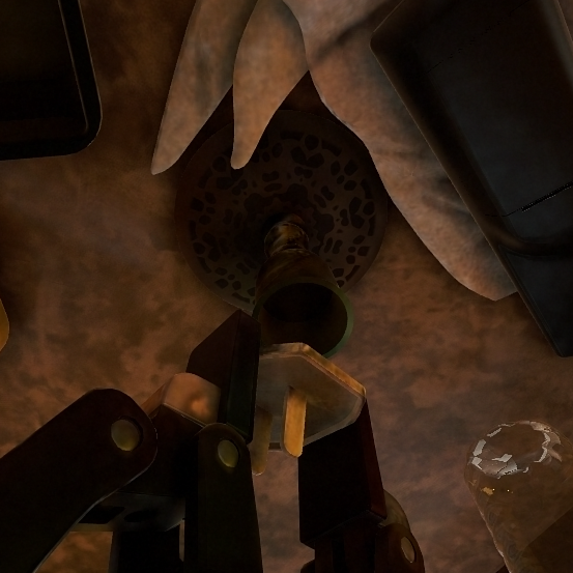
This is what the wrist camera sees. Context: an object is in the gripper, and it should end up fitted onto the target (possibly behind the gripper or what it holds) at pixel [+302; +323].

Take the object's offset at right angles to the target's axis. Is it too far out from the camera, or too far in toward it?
Too far out from the camera, 9.6 mm.

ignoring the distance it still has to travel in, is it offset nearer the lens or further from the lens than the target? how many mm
further from the lens, 9.6 mm

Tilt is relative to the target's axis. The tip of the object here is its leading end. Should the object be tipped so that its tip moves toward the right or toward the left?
Its tip should move toward the left.

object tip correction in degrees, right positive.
-11

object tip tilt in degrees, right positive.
11

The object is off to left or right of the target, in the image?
Left

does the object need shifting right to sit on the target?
yes

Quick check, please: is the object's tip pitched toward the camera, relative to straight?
Yes

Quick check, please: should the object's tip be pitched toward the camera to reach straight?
No
